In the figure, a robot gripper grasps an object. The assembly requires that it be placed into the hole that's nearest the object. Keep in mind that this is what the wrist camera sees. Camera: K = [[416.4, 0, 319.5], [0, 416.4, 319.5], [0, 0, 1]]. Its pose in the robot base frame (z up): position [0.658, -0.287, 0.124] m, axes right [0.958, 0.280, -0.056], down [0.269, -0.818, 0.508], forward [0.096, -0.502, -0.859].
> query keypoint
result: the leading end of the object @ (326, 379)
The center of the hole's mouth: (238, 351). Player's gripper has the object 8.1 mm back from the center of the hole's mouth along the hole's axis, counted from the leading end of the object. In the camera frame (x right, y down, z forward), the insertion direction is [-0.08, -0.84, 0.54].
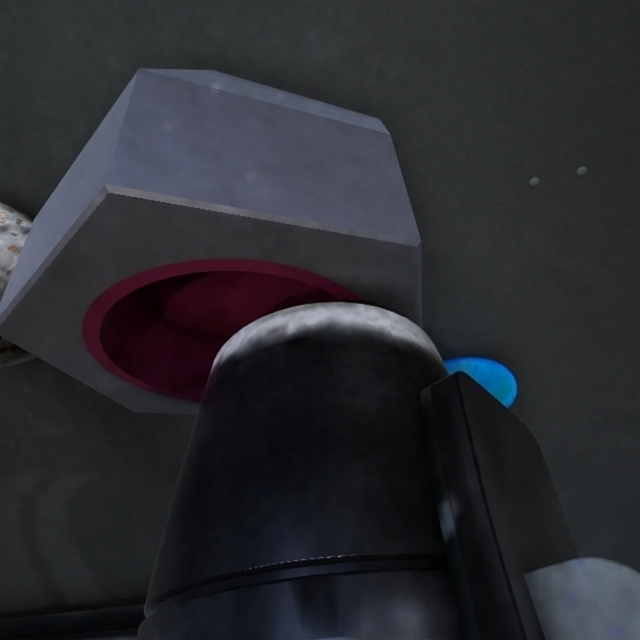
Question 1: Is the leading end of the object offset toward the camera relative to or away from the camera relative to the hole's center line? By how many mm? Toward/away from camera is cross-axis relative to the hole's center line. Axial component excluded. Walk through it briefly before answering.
Leading end at (326, 379), hole at (238, 351)
Gap along the axis ≈ 8.1 mm
Pushed straight in, it lands at (323, 348)
Its miss has a component of 0.8 px away from the camera
Scale that way ≈ 2.08 px/mm
Offset = 0.8 / 2.08 = 0.4 mm
Answer: Away, 0.4 mm
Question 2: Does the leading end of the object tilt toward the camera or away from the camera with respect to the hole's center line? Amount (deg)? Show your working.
If it were straight, the object would be seen about 66° from end-on
It's seen about 55° from end-on
Its rear end leans 66 - 55 = 11° toward the camera, so its leading end points away from the camera
Answer: Away, 11 degrees
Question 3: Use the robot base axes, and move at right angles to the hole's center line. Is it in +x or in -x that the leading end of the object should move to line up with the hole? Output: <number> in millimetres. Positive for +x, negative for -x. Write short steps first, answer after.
Move right ≈ -19.5 mm, along [0.95, 0.26, -0.16]
Move away from the camera ≈ -0.4 mm, along [0.17, -0.88, -0.44]
x: -19.5 × 0.95 + -0.4 × 0.17 = -18.6 mm
Answer: -18.6
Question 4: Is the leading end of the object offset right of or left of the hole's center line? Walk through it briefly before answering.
Leading end at (326, 379), hole at (238, 351)
Gap along the axis ≈ 8.1 mm
Pushed straight in, it lands at (323, 348)
Its miss has a component of 84.3 px right
Scale that way ≈ 4.31 px/mm
Offset = 84.3 / 4.31 = 19.6 mm
Answer: Right
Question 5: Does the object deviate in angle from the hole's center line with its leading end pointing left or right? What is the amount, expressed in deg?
Right, 2 degrees
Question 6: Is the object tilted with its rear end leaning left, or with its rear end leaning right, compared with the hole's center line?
Left
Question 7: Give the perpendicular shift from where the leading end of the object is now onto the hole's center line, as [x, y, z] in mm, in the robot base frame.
[-18.7, -4.8, 3.2]
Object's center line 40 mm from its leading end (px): (341, 587)
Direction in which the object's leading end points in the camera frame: [-0.05, -0.73, 0.68]
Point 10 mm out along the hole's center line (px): (237, 391)
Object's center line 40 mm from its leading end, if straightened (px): (346, 591)
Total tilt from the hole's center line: 11 degrees
